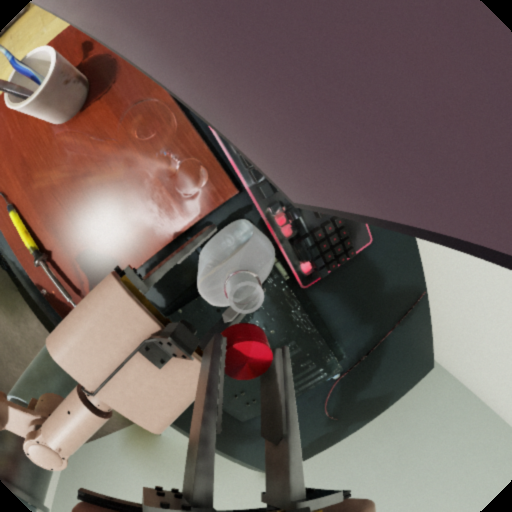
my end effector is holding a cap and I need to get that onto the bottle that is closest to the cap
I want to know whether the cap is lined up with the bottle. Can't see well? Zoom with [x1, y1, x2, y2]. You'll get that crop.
[180, 270, 300, 390]
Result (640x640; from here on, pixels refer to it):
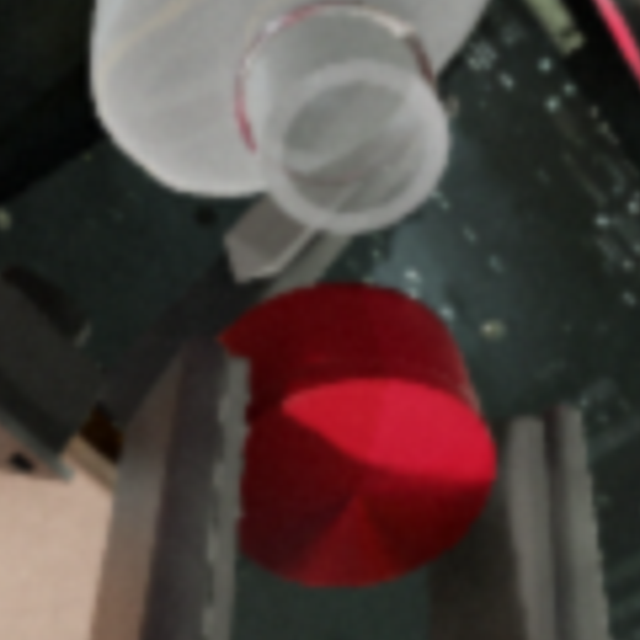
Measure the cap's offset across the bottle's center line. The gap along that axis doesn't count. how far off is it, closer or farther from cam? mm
farther, 14 mm
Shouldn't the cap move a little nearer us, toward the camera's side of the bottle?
Yes
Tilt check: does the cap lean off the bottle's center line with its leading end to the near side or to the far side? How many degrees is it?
0°
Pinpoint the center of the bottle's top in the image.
[355, 149]
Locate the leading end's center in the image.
[332, 391]
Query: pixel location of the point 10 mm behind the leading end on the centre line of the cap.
[346, 446]
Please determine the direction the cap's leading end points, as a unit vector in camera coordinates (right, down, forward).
[-0.20, -0.28, 0.94]
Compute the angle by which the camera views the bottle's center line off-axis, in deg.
28°
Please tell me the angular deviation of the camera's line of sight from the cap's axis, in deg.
38°
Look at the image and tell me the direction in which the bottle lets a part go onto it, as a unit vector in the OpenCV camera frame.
[-0.20, -0.27, 0.94]
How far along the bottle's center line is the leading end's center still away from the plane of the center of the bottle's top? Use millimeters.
29 mm
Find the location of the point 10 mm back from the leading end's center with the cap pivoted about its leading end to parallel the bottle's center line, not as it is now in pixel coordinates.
[346, 446]
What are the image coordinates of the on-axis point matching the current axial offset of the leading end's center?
[399, 264]
